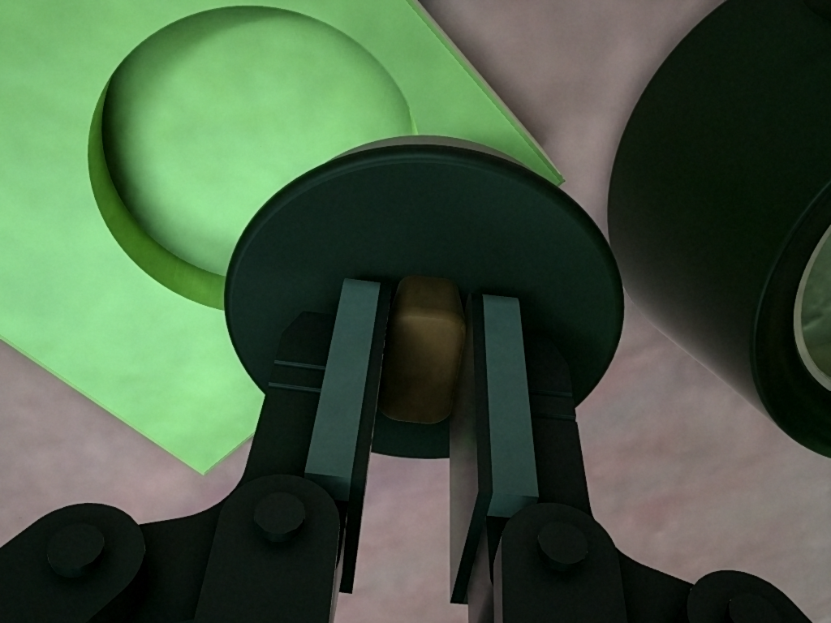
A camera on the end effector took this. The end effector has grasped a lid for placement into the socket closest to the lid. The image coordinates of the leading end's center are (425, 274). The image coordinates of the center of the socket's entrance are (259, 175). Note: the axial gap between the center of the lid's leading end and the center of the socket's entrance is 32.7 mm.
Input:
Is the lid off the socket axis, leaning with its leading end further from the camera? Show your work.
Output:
Leading end at (425, 274)
20 mm back along its center line: (421, 356)
If it were straight, that would be at (444, 340)
The difference has a component of 14.6 px further from the camera
At about 5.69 px/mm, that's 14.6 / 5.69 = 2.6 mm
Its tail end leans asin(2.6 / 20) = 7° that way, so its leading end points nearer to the camera
Answer: no

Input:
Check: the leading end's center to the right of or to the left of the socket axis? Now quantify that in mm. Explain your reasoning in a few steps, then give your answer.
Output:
Leading end at (425, 274), socket at (259, 175)
Gap along the axis ≈ 32.7 mm
Pushed straight in, it lands at (402, 193)
Its miss has a component of 139.1 px to the right
Scale that way ≈ 5.22 px/mm
Offset = 139.1 / 5.22 = 26.6 mm
Answer: 26.6 mm right

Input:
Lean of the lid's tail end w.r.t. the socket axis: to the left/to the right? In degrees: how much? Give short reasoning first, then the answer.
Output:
Leading end at (425, 274)
20 mm back along its center line: (421, 356)
If it were straight, that would be at (444, 340)
The difference has a component of 23.7 px to the left
At about 6.86 px/mm, that's 23.7 / 6.86 = 3.5 mm
Its tail end leans asin(3.5 / 20) = 10° that way, so its leading end points to the right
Answer: 10° left

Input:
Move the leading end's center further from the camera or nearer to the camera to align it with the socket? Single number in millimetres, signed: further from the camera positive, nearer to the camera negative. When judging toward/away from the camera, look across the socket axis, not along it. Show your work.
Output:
Leading end at (425, 274), socket at (259, 175)
Gap along the axis ≈ 32.7 mm
Pushed straight in, it lands at (402, 193)
Its miss has a component of 33.7 px further from the camera
Scale that way ≈ 4.84 px/mm
Offset = 33.7 / 4.84 = 7.0 mm
Answer: -7.0

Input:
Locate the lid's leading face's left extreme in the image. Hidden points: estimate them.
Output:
(269, 275)

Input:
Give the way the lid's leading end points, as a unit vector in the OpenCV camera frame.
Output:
[0.04, -0.63, 0.77]

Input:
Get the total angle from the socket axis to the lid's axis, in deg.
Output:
12

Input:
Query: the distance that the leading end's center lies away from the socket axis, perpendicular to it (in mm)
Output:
27.5
